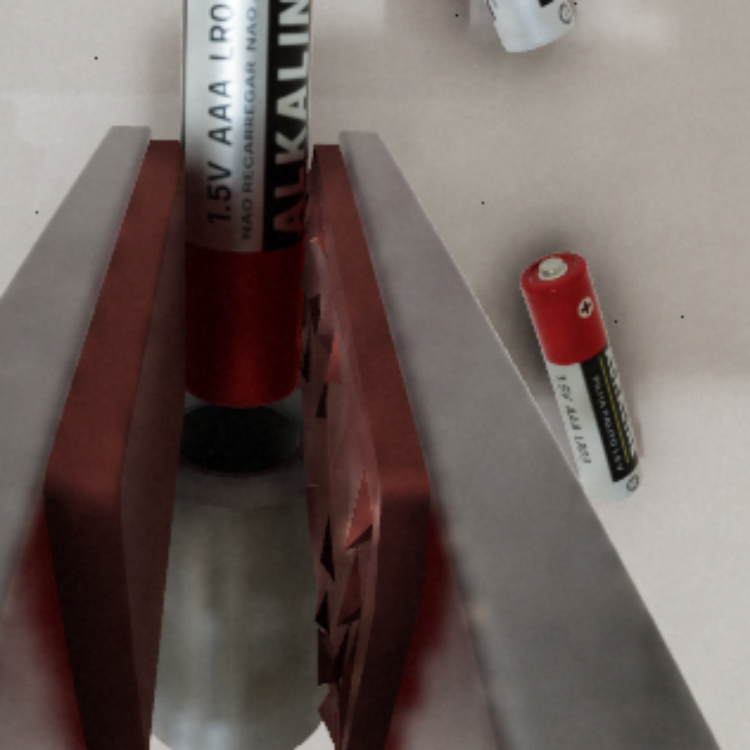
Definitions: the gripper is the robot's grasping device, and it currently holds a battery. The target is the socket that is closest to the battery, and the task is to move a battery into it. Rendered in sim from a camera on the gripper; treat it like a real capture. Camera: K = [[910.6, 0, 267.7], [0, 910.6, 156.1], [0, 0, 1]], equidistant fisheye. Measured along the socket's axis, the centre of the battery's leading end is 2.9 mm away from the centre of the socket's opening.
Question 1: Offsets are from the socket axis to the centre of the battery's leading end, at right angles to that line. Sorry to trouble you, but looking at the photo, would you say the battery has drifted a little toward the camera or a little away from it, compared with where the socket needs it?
away
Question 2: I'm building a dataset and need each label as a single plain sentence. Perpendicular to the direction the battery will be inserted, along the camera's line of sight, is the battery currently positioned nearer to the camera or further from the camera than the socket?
It is positioned further from the camera.
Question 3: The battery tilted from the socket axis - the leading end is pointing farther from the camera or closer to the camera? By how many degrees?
4.5° closer
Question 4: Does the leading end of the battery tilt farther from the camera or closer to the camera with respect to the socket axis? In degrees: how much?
4.5° closer
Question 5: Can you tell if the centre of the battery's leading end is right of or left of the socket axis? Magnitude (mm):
0.3 mm right
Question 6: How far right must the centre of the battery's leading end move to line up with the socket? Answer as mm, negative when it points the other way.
-0.3
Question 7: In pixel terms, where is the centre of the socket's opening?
(235, 435)
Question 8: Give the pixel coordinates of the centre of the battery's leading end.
(239, 394)
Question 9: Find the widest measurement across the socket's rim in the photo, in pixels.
128
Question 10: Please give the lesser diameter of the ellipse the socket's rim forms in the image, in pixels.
70
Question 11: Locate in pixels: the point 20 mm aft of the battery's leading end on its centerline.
(243, 167)
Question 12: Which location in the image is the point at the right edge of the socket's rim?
(299, 436)
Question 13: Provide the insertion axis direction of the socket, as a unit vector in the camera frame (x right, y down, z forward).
[-0.03, 0.96, 0.28]
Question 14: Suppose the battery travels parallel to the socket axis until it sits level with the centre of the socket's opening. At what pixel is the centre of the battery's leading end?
(239, 422)
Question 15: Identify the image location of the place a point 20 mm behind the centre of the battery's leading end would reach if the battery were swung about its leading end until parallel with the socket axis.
(244, 172)
